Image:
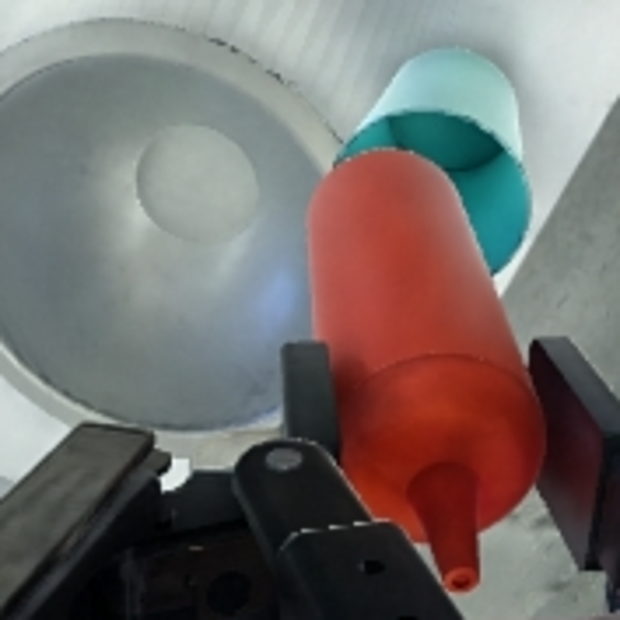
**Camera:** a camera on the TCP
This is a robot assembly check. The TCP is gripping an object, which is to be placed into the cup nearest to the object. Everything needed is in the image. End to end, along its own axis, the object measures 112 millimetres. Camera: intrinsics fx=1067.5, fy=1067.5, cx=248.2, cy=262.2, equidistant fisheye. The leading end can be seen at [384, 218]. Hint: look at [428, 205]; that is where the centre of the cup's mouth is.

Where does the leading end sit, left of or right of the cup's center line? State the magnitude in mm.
8.8 mm left

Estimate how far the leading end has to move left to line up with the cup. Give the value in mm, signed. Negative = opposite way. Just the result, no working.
-8.8

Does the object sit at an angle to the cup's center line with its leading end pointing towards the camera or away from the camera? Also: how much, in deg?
4° away

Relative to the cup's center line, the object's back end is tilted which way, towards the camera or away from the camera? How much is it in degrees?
4° towards

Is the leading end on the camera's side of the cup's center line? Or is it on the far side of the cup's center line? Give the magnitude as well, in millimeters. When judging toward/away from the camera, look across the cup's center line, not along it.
2.6 mm to the camera's side

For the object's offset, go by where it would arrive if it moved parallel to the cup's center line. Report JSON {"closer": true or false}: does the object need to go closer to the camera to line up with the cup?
{"closer": false}

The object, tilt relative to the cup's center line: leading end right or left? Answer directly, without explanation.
Left

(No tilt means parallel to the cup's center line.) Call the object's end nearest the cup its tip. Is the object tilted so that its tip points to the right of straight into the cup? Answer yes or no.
no

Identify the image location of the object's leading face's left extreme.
[308, 203]

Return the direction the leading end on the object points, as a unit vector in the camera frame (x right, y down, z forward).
[0.02, -0.46, 0.89]

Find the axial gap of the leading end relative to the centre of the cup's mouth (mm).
18.5
